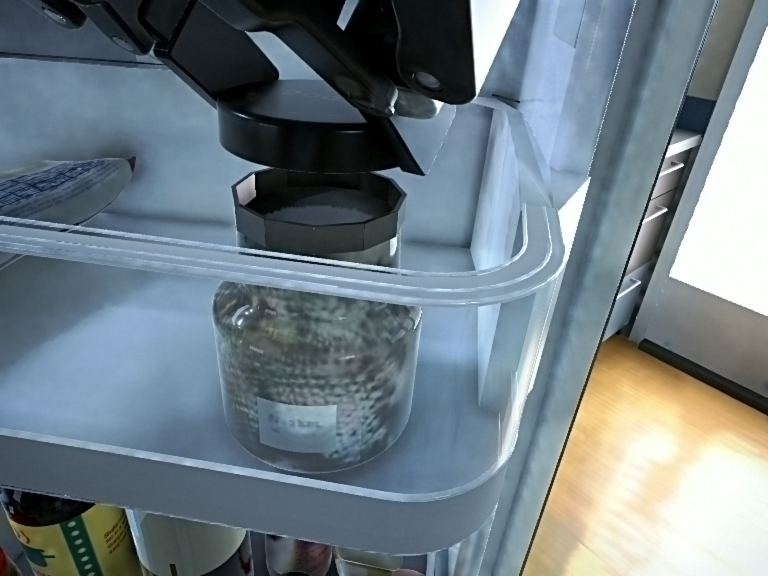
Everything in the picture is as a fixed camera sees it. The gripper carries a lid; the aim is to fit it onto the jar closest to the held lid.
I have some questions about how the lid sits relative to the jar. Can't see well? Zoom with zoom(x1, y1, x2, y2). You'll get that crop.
zoom(170, 0, 550, 380)
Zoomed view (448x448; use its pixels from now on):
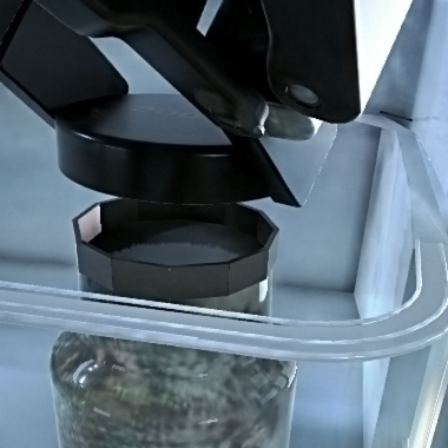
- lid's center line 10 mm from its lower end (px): (182, 124)
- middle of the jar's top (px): (177, 223)
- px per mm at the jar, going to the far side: 1.4
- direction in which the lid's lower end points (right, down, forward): [-0.07, 0.86, 0.51]
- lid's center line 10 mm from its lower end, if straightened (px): (182, 124)
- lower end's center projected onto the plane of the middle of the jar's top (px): (181, 221)
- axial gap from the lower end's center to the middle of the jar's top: 14.4 mm

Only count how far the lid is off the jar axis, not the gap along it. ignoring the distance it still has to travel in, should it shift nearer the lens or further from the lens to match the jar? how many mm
nearer the lens, 1.7 mm

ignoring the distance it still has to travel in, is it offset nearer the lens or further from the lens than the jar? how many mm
further from the lens, 1.7 mm
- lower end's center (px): (182, 165)
